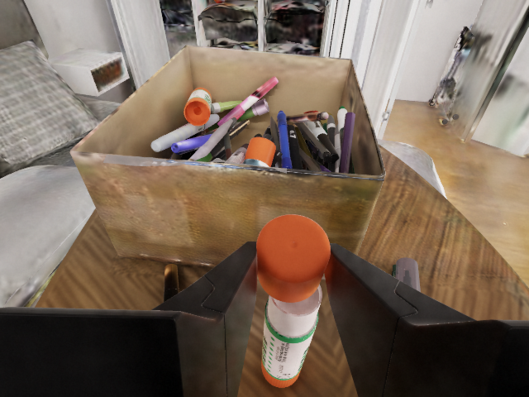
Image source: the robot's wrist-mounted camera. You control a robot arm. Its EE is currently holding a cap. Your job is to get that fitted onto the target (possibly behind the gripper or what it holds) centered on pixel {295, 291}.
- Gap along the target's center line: 14.6 mm

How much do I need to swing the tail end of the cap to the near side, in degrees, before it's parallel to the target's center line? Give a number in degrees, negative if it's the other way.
-12

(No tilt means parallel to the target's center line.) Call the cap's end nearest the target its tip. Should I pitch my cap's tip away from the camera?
No.
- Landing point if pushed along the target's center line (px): (286, 288)
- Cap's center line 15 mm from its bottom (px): (291, 254)
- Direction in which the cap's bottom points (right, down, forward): [0.01, 0.58, 0.81]
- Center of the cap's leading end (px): (289, 270)
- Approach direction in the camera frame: [-0.03, 0.73, 0.68]
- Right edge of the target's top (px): (322, 296)
